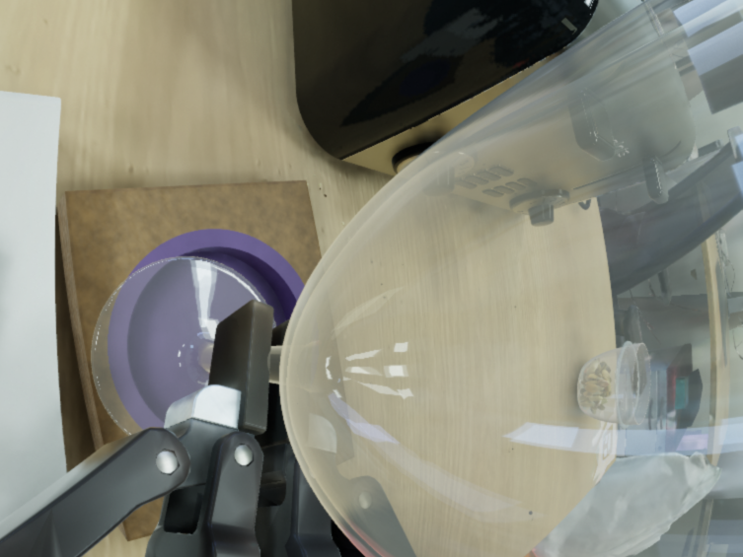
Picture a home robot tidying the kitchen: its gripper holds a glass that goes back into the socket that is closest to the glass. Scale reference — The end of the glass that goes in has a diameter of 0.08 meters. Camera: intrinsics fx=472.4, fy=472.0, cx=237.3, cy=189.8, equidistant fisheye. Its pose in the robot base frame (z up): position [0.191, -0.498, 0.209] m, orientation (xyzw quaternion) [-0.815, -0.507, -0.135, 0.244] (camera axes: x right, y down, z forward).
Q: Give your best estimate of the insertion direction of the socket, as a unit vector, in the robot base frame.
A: [0.00, 0.00, -1.00]
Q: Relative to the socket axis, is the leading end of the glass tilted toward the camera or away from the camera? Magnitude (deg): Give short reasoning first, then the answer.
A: If it were straight, the glass would be seen about 23° from end-on
It's seen about 22° from end-on
Its back end leans 23 - 22 = 1° toward the camera, so its leading end points away from the camera
=> 1° away
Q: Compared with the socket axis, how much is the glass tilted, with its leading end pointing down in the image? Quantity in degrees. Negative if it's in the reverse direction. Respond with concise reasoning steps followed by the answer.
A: Leading end at [192, 356]
50 mm back along its center line: [254, 363]
If it were straight, that would be at [256, 364]
The difference has a component of 1.6 px up in the image
At about 3.28 px/mm, that's 1.6 / 3.28 = 0.5 mm
Its back end leans asin(0.5 / 50) = 1° that way, so its leading end points down in the image
=> 1
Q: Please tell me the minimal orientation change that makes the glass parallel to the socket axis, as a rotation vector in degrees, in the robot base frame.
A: [0, 1, 0]
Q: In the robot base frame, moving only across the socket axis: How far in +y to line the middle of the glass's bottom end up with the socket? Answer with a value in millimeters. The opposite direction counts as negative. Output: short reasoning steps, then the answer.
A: Move down in the image ≈ -6.4 mm, along [0.81, -0.59, 0.00]
Move away from the camera ≈ 17.3 mm, along [0.59, 0.81, 0.00]
y: -6.4 × -0.59 + 17.3 × 0.81 = 17.8 mm
=> 17.8
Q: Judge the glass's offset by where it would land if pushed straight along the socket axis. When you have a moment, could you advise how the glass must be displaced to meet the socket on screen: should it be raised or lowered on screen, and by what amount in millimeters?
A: Raised, 6.4 mm
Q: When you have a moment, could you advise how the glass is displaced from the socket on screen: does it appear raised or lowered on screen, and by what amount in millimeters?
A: Lowered, 6.4 mm
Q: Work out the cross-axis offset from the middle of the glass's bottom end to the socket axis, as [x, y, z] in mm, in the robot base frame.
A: [5.0, 17.7, 0.0]
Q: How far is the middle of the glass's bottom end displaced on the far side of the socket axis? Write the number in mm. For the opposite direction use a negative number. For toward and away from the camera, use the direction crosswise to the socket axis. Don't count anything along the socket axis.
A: -17.3
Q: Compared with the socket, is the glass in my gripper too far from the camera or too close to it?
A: It's too close to the camera.
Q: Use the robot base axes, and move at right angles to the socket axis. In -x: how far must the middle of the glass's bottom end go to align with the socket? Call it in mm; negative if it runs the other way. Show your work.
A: Move down in the image ≈ -6.4 mm, along [0.81, -0.59, 0.00]
Move away from the camera ≈ 17.3 mm, along [0.59, 0.81, 0.00]
x: -6.4 × 0.81 + 17.3 × 0.59 = 5.0 mm
=> -5.0
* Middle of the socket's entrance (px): [224, 344]
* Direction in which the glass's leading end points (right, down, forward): [-0.46, 0.27, 0.85]
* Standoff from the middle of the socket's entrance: 7.4 mm
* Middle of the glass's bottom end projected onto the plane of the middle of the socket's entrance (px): [185, 355]
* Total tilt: 1°
